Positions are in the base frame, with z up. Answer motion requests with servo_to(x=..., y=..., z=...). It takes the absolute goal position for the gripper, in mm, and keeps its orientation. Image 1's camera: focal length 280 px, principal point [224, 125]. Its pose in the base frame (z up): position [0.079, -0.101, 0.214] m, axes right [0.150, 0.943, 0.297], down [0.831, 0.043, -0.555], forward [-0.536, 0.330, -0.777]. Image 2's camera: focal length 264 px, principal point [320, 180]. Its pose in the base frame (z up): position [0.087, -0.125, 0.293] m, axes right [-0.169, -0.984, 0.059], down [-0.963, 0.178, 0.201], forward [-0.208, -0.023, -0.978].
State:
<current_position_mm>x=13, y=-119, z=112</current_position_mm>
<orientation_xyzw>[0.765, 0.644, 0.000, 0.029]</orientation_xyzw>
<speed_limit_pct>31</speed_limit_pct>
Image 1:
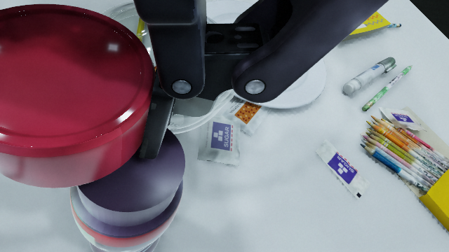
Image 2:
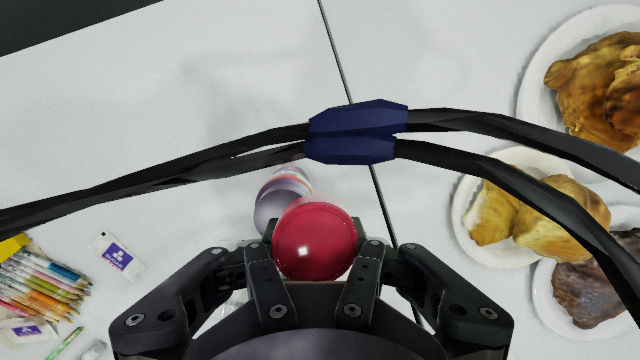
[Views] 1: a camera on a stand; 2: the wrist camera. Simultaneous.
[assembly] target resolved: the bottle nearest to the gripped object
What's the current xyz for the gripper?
x=13, y=-119, z=112

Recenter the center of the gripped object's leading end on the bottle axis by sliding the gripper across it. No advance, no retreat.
servo_to(x=22, y=-98, z=112)

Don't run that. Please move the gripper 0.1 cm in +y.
servo_to(x=13, y=-118, z=112)

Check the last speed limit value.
31%
